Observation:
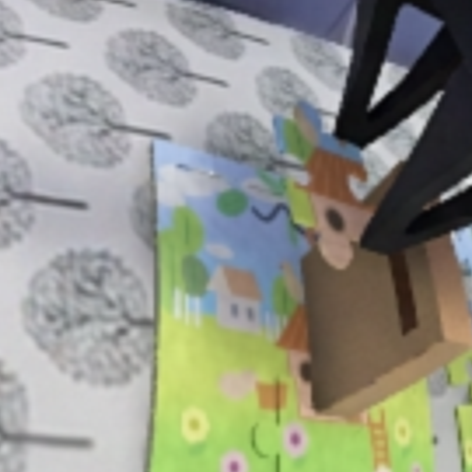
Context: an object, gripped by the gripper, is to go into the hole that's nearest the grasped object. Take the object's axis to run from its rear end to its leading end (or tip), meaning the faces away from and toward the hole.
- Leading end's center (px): [370, 194]
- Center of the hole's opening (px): [398, 266]
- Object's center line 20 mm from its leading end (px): [332, 180]
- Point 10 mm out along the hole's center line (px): [380, 260]
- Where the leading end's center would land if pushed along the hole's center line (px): [389, 201]
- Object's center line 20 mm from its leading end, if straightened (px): [331, 180]
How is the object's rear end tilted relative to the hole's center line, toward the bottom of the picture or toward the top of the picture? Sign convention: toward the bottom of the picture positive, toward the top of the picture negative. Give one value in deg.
-1
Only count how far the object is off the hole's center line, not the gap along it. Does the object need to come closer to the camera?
Yes.
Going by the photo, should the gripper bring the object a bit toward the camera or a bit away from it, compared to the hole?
A bit toward the camera, 14.5 mm.
